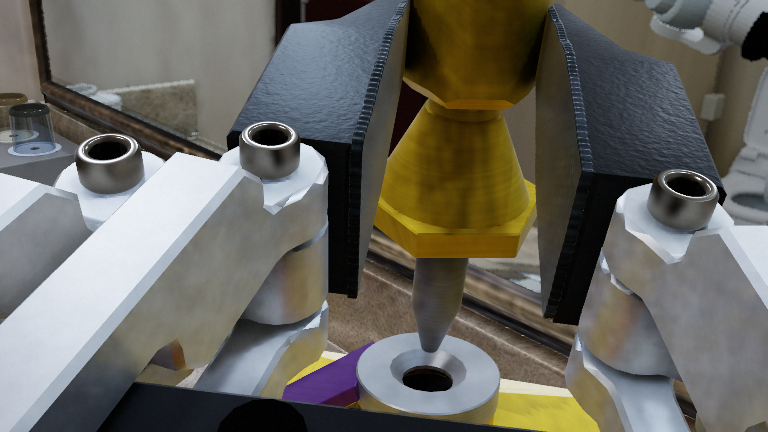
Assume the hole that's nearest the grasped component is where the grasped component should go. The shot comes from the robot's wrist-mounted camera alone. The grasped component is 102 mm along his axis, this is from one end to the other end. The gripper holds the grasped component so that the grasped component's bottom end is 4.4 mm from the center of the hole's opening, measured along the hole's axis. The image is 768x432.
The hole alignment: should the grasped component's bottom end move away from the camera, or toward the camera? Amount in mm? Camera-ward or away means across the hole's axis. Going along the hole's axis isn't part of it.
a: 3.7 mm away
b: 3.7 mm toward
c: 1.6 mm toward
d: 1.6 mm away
c
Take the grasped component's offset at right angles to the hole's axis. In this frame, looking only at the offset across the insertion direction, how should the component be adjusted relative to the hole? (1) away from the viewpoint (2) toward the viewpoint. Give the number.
2
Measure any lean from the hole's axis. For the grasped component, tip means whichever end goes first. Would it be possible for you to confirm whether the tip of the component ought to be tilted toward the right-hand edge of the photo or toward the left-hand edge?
It ought to be tilted toward the right-hand edge.
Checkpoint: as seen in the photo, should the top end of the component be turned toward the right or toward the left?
left
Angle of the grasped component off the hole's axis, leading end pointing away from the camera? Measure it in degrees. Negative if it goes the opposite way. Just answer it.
10
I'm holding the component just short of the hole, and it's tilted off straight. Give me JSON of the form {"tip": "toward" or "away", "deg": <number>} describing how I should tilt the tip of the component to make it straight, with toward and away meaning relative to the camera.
{"tip": "toward", "deg": 10}
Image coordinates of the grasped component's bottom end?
[429, 346]
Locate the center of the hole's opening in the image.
[428, 369]
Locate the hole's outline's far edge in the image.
[429, 350]
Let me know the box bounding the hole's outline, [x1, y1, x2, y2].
[393, 350, 463, 390]
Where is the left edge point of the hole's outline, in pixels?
[392, 366]
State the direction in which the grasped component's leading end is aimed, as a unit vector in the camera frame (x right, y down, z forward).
[-0.07, 0.85, 0.52]
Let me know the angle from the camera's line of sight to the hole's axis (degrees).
57 degrees
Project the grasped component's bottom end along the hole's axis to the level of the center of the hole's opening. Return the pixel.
[428, 364]
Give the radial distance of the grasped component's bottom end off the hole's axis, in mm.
1.6 mm
